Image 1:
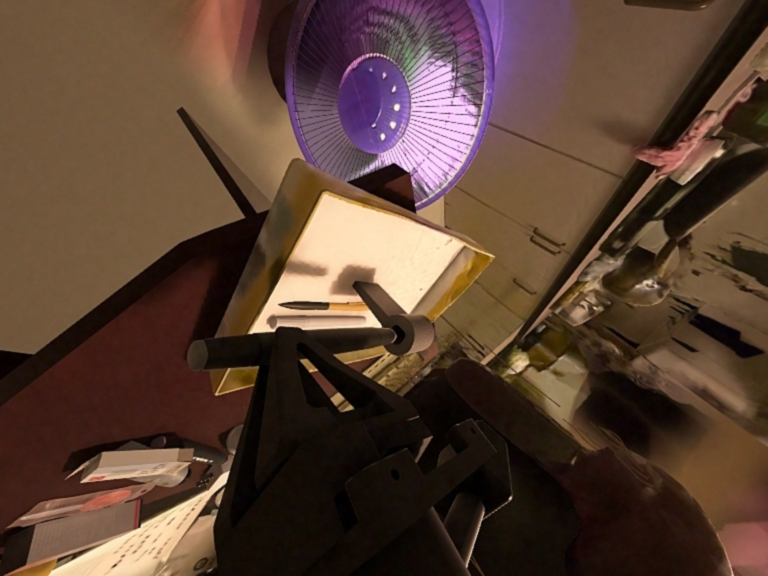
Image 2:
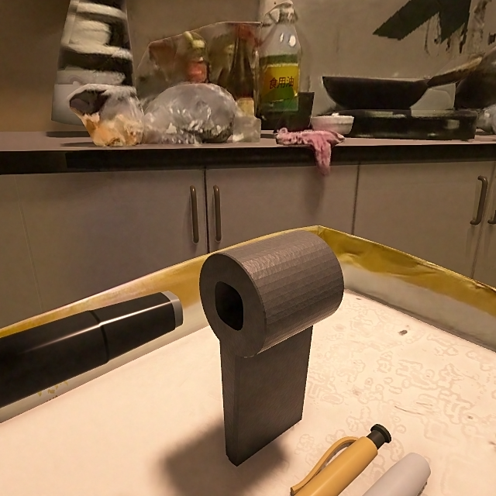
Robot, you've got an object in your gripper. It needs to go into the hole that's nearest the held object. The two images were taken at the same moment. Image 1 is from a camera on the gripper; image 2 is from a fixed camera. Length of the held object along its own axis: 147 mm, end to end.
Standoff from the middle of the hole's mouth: 18 mm

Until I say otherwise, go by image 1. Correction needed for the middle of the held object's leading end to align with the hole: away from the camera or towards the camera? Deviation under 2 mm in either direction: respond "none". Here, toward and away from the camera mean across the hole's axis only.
Away

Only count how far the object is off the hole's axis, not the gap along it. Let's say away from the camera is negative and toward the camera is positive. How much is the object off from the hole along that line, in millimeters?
+6 mm
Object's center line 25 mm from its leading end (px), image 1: (373, 337)
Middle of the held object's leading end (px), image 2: (175, 307)
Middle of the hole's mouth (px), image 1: (396, 334)
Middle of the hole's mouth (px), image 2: (228, 305)
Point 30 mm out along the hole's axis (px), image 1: (377, 337)
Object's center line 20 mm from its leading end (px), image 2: (116, 329)
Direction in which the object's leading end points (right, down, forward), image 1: [0.59, 0.09, 0.80]

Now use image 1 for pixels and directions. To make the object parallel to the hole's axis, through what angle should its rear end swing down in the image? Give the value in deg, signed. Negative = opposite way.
1.2

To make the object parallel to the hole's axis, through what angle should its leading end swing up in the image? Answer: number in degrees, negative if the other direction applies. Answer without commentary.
1.2
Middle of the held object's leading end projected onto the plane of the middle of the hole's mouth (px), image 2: (220, 291)

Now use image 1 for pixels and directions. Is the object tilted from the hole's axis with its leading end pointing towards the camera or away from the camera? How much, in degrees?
0.0 deg
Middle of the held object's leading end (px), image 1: (390, 335)
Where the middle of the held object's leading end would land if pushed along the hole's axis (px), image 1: (402, 334)
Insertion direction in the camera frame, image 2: [0.77, -0.22, 0.60]

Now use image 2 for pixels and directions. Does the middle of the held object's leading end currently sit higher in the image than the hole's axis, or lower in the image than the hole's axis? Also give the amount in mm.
6 mm higher

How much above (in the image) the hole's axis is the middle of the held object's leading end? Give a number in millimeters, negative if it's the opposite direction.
6

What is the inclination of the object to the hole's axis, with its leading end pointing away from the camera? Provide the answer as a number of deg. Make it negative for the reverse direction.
-1.1
